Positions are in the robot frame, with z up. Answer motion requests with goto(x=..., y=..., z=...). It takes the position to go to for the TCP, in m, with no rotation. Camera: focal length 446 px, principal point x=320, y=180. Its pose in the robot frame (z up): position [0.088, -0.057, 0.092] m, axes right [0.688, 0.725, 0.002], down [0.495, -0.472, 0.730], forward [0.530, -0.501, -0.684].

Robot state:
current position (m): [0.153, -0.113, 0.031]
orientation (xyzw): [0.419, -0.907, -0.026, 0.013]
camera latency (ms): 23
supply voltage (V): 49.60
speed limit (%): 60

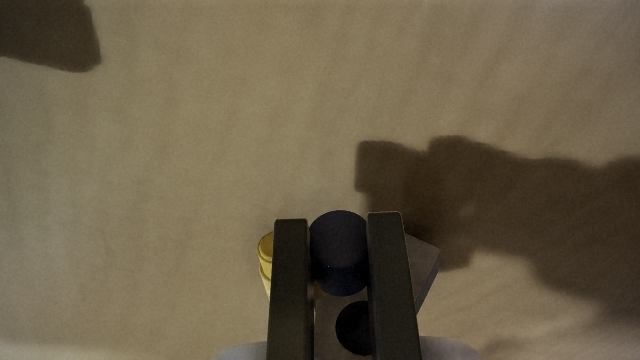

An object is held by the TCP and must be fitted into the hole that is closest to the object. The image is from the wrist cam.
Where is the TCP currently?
[0.153, -0.113, 0.031]
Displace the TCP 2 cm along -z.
goto(x=0.153, y=-0.113, z=0.011)
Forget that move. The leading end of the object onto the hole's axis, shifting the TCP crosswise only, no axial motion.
goto(x=0.156, y=-0.109, z=0.034)
